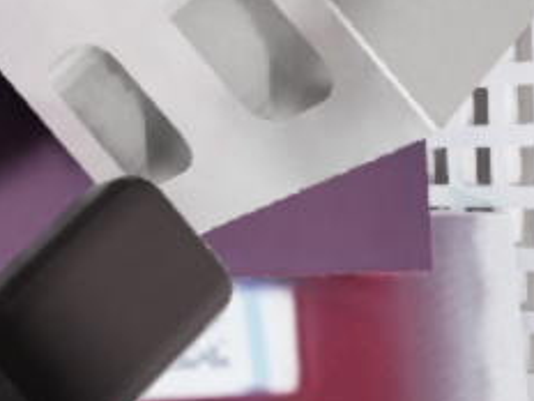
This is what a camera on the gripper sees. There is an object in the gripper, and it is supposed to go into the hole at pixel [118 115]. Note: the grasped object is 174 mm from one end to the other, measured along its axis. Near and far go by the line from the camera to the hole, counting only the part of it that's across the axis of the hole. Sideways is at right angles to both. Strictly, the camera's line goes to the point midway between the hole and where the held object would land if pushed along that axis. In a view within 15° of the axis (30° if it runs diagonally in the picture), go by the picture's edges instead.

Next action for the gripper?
Shift the object 1.7 cm left and 0.7 cm farther from the camera. Then slide it straight in.

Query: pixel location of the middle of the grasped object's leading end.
[172, 231]

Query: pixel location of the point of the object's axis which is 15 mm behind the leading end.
[103, 300]

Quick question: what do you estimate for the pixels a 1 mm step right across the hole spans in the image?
6.8

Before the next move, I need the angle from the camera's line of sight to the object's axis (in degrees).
58.9

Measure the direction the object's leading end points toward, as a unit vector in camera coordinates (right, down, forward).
[0.68, -0.57, 0.46]

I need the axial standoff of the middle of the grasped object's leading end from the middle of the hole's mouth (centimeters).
1.3

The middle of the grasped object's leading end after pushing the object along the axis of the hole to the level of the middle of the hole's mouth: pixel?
[224, 176]

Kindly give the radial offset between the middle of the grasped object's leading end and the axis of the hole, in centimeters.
1.8
